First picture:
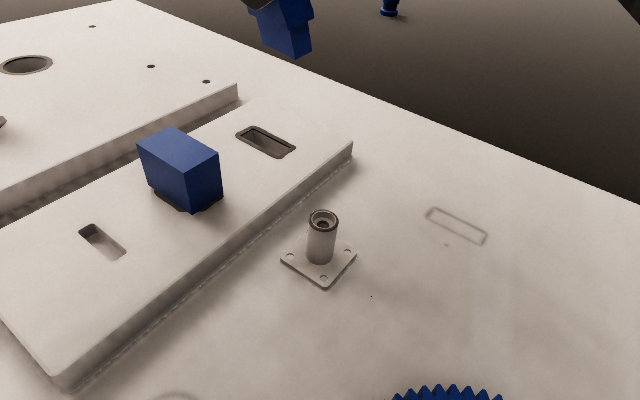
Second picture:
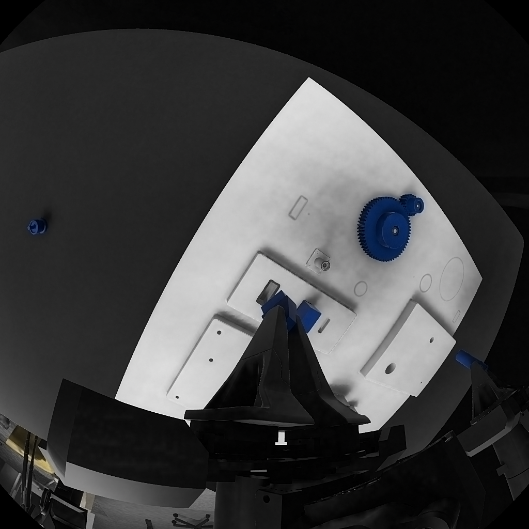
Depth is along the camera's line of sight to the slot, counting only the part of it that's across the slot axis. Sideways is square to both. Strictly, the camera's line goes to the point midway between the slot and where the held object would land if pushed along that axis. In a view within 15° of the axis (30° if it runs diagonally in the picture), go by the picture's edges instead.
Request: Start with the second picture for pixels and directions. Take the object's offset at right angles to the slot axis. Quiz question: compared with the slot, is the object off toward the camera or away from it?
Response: Toward it
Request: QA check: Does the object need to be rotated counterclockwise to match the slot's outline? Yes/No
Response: Yes
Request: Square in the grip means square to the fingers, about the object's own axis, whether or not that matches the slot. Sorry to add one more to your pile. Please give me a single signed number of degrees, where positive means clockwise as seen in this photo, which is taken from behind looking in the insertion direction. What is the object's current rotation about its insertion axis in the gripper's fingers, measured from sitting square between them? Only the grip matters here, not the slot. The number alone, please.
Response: 12.9
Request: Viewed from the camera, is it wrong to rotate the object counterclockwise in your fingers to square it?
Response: No
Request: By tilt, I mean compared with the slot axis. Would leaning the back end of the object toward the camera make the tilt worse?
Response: No
